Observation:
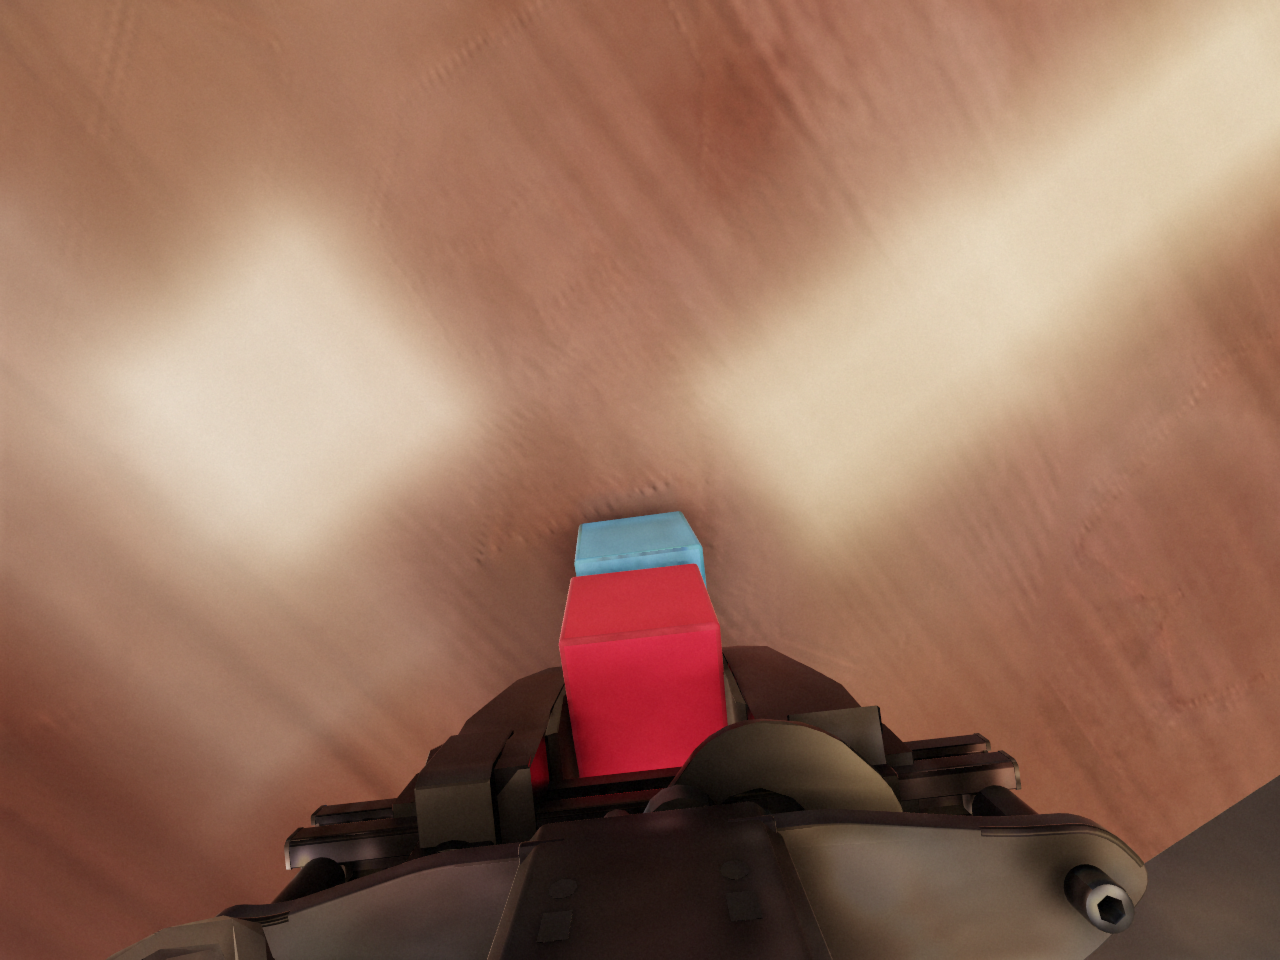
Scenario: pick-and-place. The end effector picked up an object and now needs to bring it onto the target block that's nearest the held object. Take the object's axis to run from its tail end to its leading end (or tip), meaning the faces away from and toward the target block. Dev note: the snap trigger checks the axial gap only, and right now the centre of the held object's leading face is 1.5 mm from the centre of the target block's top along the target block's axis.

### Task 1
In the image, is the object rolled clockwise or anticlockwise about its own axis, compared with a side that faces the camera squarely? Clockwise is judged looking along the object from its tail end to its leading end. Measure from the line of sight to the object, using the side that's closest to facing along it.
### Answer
anticlockwise

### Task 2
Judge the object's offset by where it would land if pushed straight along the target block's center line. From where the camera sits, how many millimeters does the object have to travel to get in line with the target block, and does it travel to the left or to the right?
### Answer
2.0 mm, to the right

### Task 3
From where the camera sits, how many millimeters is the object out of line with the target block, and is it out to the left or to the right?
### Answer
2.0 mm, to the left

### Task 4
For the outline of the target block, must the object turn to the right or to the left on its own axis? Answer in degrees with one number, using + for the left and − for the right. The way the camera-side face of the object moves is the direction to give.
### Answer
1

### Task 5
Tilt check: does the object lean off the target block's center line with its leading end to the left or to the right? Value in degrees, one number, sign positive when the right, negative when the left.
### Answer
2

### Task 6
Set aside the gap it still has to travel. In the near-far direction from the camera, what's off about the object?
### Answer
It's too far from the camera.

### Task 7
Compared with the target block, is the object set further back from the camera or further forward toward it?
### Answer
Further back
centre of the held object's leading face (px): (648,690)
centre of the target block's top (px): (654,672)
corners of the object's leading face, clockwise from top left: (569,576), (698,562), (718,793), (603,806)
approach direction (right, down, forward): [-0.07, -0.23, 0.97]
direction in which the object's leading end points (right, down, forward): [-0.03, -0.24, 0.97]
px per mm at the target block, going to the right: 4.3
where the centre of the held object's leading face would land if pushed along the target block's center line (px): (647,687)
